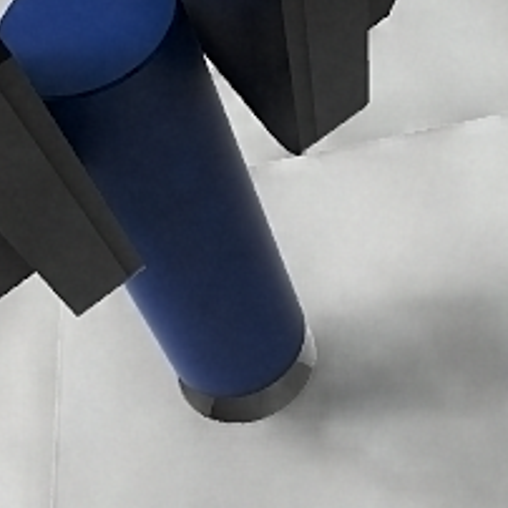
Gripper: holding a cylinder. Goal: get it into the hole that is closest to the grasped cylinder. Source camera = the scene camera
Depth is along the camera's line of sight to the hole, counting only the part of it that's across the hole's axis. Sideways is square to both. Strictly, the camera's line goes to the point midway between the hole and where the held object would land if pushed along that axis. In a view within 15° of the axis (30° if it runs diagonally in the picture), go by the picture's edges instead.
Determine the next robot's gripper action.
Move the cylinder 3.2 mm away from the camera. Then slide it straight in.
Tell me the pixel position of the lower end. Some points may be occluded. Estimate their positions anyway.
(237, 338)
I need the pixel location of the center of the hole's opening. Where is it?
(245, 361)
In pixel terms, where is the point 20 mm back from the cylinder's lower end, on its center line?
(187, 234)
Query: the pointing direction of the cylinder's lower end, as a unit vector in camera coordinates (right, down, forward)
[0.26, 0.49, 0.83]
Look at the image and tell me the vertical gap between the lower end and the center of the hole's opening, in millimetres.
9.5 mm
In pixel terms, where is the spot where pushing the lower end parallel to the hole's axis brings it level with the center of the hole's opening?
(257, 379)
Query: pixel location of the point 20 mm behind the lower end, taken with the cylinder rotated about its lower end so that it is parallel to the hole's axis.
(186, 233)
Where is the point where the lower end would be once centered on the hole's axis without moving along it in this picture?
(224, 319)
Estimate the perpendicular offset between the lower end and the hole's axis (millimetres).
3.3 mm
